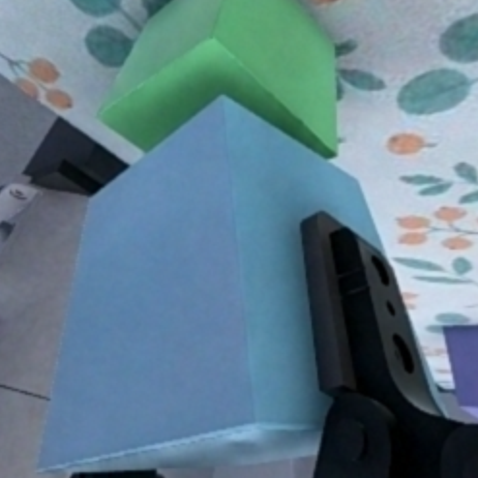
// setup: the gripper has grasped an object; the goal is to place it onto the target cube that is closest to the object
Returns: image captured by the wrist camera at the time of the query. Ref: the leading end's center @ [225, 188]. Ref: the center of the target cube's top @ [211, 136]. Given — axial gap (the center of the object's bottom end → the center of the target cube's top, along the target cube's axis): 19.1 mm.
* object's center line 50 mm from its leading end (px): [240, 352]
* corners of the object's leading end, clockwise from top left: [88, 198], [222, 92], [358, 179], [227, 247]
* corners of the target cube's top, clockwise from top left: [91, 118], [211, 35], [341, 157], [211, 200]
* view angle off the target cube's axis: 53.3°
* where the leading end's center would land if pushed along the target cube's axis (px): [233, 146]
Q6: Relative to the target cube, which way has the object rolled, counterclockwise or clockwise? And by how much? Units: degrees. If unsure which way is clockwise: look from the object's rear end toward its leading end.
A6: counterclockwise, 2.3°
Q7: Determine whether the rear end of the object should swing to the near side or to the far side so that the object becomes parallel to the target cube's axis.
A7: far side
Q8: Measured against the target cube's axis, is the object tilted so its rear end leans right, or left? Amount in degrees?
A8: right, 14.0°
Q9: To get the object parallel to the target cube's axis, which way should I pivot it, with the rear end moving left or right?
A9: left
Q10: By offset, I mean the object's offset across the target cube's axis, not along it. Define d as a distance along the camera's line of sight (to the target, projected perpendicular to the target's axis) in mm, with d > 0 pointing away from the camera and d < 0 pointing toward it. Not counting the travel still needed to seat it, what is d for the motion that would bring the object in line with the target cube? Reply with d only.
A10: -3.1
